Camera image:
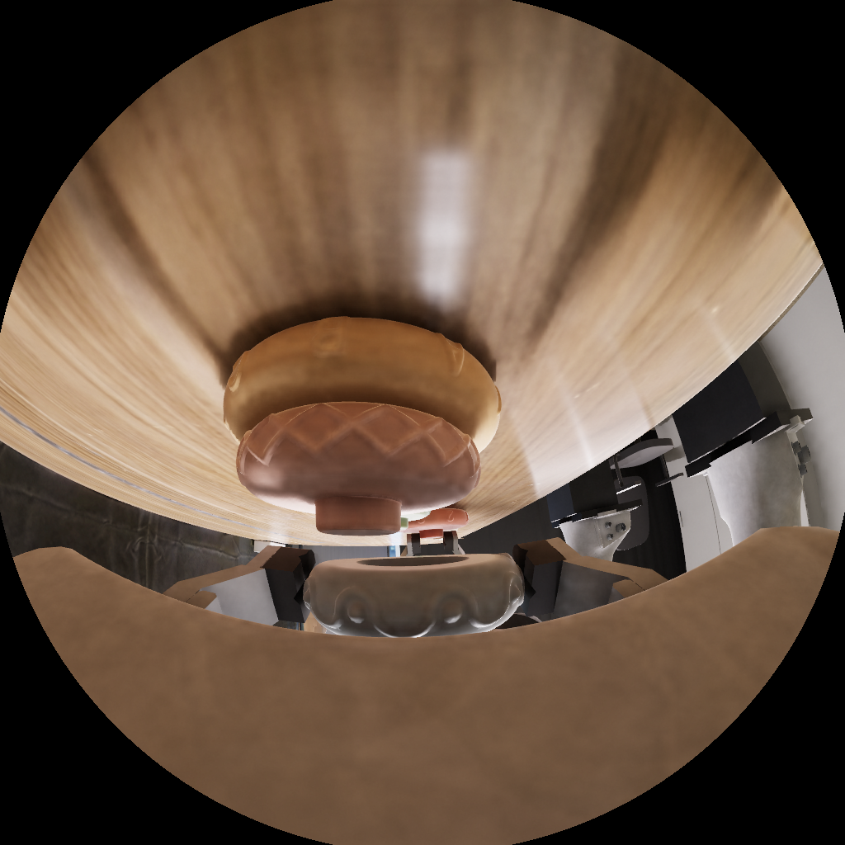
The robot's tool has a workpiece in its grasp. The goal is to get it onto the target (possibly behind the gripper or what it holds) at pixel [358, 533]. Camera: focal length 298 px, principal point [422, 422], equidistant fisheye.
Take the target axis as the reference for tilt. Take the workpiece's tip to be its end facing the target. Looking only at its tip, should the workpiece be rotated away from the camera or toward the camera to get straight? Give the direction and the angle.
Away from the camera, 4°
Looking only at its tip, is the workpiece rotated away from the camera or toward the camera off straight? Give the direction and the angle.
Toward the camera, 4°
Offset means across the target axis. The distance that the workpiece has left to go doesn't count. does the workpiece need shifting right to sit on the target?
no
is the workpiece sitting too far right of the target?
yes
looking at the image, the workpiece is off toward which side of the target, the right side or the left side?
the right side
